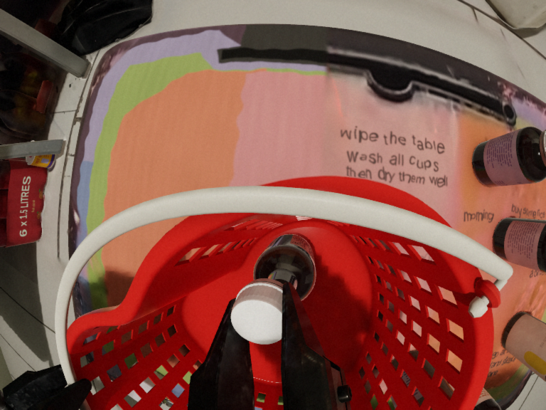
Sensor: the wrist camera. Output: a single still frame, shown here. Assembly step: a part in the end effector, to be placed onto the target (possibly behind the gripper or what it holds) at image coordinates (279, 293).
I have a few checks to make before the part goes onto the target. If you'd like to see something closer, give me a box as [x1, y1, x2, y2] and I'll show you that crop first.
[230, 240, 340, 350]
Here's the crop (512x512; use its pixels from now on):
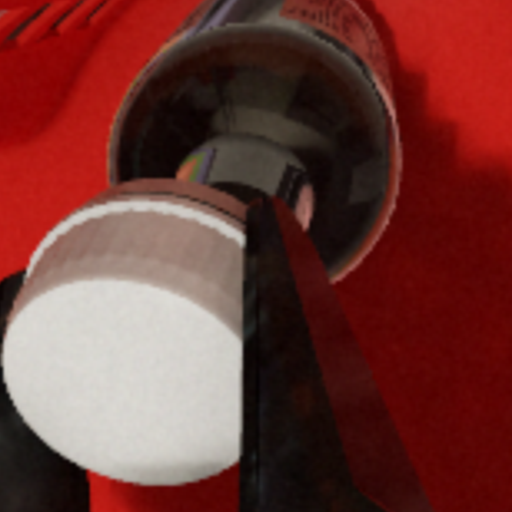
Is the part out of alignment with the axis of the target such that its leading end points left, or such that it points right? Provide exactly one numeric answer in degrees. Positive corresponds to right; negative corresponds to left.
1
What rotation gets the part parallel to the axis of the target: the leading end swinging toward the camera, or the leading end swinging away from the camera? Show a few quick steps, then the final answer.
If it were straight, the part would be seen about 24° from end-on
It's seen about 36° from end-on
Its rear end leans 36 - 24 = 12° away from the camera, so its leading end points toward the camera
Final answer: Away
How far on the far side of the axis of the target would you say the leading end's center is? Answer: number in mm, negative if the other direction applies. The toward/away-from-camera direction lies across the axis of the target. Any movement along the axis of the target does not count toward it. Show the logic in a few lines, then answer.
Leading end at (175, 282), target at (227, 250)
Gap along the axis ≈ 13.8 mm
Pushed straight on, it lands at (196, 228)
Its miss has a component of 11.6 px toward the camera
Scale that way ≈ 9.42 px/mm
Offset = 11.6 / 9.42 = 1.2 mm
Final answer: -1.2
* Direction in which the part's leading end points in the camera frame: [0.20, -0.19, 0.96]
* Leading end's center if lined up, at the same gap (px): (210, 307)
